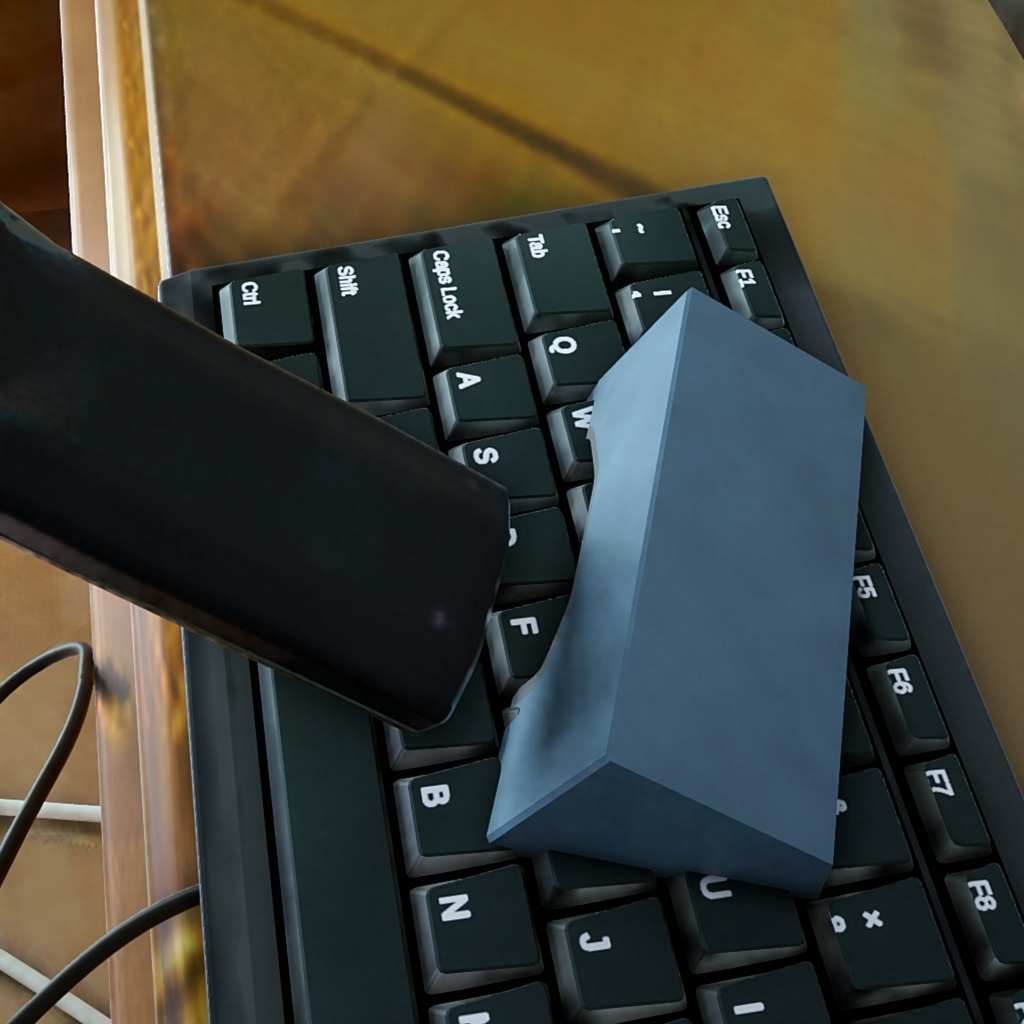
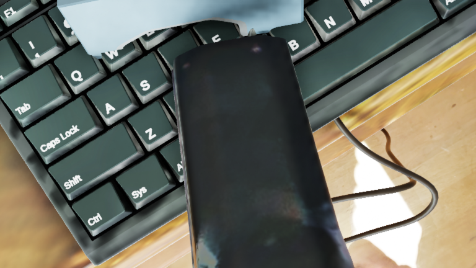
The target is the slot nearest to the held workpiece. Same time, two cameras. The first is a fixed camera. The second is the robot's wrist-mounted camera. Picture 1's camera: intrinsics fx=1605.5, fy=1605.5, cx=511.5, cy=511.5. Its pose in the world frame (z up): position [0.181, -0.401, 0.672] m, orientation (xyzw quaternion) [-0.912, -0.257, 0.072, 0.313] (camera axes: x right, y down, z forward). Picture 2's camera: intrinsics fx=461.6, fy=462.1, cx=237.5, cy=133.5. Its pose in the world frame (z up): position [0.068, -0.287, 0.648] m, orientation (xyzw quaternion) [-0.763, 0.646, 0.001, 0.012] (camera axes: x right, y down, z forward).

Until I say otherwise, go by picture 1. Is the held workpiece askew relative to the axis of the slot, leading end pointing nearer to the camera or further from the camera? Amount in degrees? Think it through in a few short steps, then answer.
If it were straight, the held workpiece would be seen about 73° from end-on
It's seen about 70° from end-on
Its tail end leans 73 - 70 = 3° nearer to the camera, so its leading end points further from the camera
So: Further, 3°

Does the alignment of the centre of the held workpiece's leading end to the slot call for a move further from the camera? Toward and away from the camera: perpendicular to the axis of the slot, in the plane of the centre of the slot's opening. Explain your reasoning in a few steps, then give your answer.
Picture 1: leading end at (484, 602), slot at (558, 547)
Picture 2: leading end at (226, 47), slot at (178, 40)
Let g be the gap along the axis, d the offset away from picture 1's camera, and s the offset downward in picture 1
s ≈ 14.0 mm
In picture 1 it looks 6.8 mm out along the axis: 0.95 g + 0.32 d - 0.01 s = 6.8
In picture 2 it looks 20.0 mm across the axis (right is positive): -0.48 d + 0.87 s = 20.0
Solving: g = 12.8 mm, d = -16.3 mm
So: Yes

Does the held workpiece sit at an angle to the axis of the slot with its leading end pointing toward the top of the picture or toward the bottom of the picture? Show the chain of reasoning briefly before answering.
Leading end at (484, 602)
50 mm back along its center line: (216, 457)
If it were straight, that would be at (208, 468)
The difference has a component of 13.4 px toward the top of the picture
At about 6.46 px/mm, that's 13.4 / 6.46 = 2.1 mm
Its tail end leans asin(2.1 / 50) = 2° that way, so its leading end points toward the bottom of the picture
So: Down
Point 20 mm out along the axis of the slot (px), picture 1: (461, 498)
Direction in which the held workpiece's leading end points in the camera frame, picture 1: [0.82, 0.47, 0.33]
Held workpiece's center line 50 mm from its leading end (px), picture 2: (243, 147)
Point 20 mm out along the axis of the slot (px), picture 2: (182, 76)
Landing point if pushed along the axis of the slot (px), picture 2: (222, 25)
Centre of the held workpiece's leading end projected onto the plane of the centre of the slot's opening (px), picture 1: (549, 634)

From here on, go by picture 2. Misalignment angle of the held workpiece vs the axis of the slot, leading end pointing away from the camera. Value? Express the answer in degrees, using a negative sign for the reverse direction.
4
